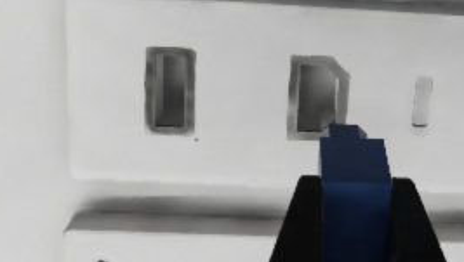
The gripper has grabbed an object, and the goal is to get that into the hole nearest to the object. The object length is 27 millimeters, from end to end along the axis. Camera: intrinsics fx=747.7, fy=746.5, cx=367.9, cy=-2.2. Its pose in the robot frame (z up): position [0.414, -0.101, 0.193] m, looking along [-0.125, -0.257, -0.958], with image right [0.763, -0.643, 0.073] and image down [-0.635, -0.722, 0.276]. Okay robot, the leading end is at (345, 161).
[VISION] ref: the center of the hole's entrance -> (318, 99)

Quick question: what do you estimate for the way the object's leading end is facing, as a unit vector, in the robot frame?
[0.00, 0.01, -1.00]
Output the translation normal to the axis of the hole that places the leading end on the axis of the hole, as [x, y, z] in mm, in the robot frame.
[-6.0, 1.2, 0.0]
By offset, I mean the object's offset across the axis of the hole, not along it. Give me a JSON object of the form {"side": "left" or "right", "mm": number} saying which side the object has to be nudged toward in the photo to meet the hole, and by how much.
{"side": "left", "mm": 5}
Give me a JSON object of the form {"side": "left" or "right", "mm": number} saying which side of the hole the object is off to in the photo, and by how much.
{"side": "right", "mm": 5}
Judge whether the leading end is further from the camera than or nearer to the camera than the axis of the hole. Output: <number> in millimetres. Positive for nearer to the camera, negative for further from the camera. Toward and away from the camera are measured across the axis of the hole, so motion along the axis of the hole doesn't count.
3
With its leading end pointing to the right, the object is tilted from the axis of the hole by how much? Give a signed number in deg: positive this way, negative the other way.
0
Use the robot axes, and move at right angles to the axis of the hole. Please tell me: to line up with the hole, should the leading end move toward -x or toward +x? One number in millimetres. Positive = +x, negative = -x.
-6
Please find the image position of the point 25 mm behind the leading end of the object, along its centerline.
(352, 231)
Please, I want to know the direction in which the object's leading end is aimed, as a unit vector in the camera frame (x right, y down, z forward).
[-0.08, -0.28, 0.96]
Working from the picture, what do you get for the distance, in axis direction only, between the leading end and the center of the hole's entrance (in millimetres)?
39 mm
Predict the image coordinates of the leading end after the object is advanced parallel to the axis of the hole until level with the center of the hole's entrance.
(338, 87)
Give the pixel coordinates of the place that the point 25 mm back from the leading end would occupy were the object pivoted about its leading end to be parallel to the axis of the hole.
(351, 231)
